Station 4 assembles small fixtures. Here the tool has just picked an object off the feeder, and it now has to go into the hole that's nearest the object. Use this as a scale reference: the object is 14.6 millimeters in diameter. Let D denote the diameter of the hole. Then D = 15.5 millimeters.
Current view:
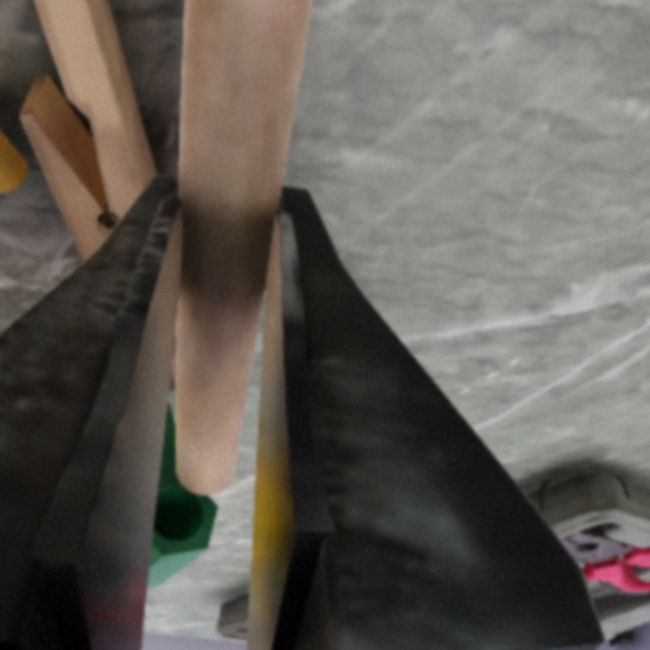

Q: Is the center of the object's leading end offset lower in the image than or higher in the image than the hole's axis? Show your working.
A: Leading end at (205, 468), hole at (175, 512)
Gap along the axis ≈ 14.1 mm
Pushed straight in, it lands at (186, 488)
Its miss has a component of 26.4 px up in the image
Scale that way ≈ 3.47 px/mm
Offset = 26.4 / 3.47 = 7.6 mm
So: Higher
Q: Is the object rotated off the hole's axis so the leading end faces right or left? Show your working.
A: Leading end at (205, 468)
50 mm back along its center line: (214, 360)
If it were straight, that would be at (294, 372)
The difference has a component of 77.0 px left
At about 4.88 px/mm, that's 77.0 / 4.88 = 15.8 mm
Its rear end leans asin(15.8 / 50) = 18° that way, so its leading end points right
So: Right
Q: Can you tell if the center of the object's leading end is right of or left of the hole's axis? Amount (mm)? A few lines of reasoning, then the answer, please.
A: Leading end at (205, 468), hole at (175, 512)
Gap along the axis ≈ 14.1 mm
Pushed straight in, it lands at (186, 488)
Its miss has a component of 10.2 px right
Scale that way ≈ 3.65 px/mm
Offset = 10.2 / 3.65 = 2.8 mm
So: Right, 2.8 mm
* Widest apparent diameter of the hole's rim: 59 px
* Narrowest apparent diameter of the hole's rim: 52 px
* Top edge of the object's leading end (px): (206, 442)
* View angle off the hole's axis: 26°
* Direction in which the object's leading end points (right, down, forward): [-0.10, 0.64, 0.77]
